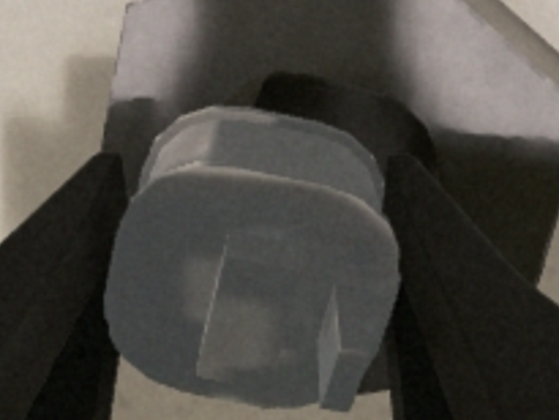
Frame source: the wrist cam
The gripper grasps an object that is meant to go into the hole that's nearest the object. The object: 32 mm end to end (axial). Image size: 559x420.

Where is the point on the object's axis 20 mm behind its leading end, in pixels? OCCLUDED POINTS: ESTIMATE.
(249, 300)

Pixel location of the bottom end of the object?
(256, 220)

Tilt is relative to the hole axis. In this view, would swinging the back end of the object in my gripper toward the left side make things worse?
No

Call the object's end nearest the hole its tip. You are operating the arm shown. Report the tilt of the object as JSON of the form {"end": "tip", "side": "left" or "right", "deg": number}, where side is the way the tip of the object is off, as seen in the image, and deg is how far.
{"end": "tip", "side": "left", "deg": 16}

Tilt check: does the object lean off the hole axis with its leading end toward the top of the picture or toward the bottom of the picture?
Up

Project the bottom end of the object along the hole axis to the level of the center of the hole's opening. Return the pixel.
(283, 193)

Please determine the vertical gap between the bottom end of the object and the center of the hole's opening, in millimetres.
12.5 mm

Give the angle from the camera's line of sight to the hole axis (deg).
22°
